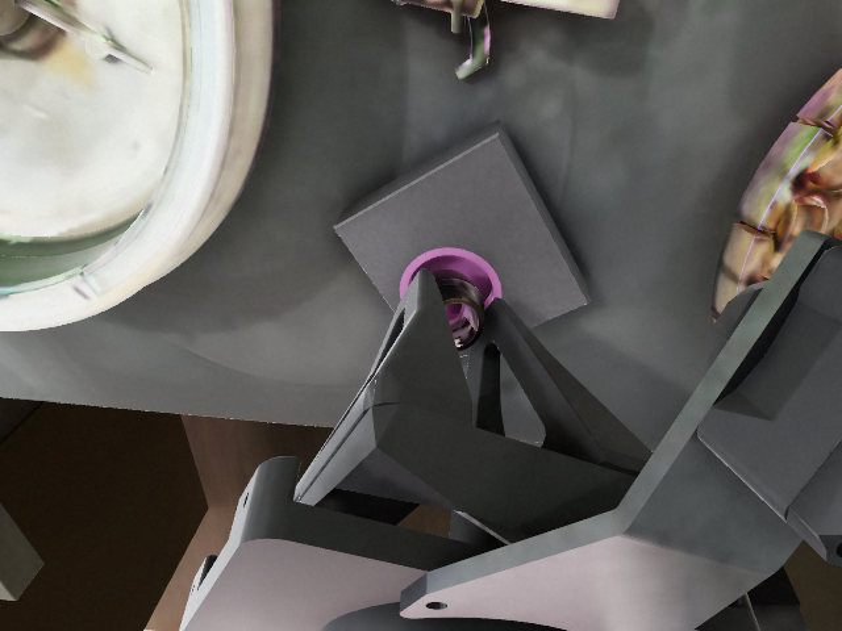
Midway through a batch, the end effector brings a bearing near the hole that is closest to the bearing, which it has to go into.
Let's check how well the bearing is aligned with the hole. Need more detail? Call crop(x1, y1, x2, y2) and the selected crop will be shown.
crop(360, 220, 530, 390)
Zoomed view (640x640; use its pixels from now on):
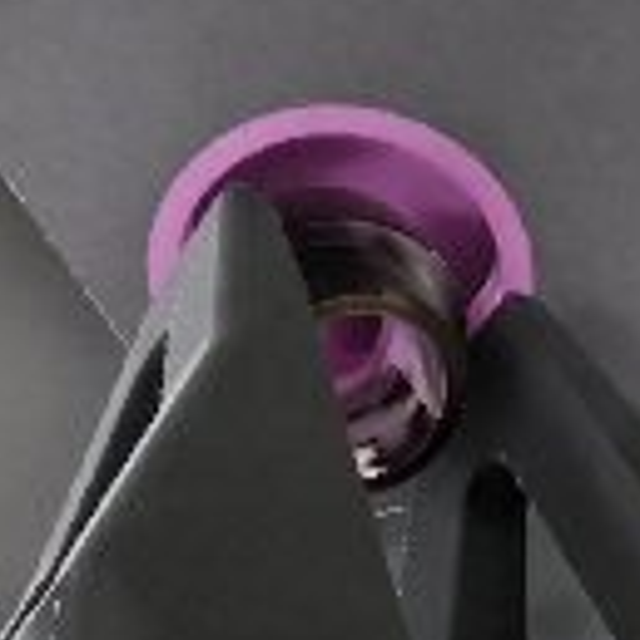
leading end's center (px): [310, 315]
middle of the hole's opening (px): [338, 279]
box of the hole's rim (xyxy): [176, 134, 501, 414]
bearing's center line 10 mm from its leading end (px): [333, 356]
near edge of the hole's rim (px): [361, 135]
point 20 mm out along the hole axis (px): [320, 396]
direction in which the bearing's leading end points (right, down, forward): [-0.17, -0.37, 0.91]
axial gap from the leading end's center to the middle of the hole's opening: 6.2 mm
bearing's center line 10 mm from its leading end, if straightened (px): [300, 374]
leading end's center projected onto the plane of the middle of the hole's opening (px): [315, 281]

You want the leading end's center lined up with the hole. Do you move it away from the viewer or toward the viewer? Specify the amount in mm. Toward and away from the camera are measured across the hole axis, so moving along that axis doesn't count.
0.5 mm toward

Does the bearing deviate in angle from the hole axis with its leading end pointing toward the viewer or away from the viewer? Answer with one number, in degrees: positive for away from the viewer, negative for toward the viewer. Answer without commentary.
12

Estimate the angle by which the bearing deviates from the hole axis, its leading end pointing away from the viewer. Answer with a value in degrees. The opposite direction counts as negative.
12

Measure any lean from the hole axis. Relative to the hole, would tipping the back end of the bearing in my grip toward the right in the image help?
No

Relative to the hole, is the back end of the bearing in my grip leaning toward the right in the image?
Yes

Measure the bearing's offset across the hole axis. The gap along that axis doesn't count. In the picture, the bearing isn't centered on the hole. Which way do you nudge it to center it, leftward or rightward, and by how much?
Rightward, 2.0 mm

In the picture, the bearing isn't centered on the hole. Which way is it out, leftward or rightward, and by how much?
Leftward, 2.0 mm
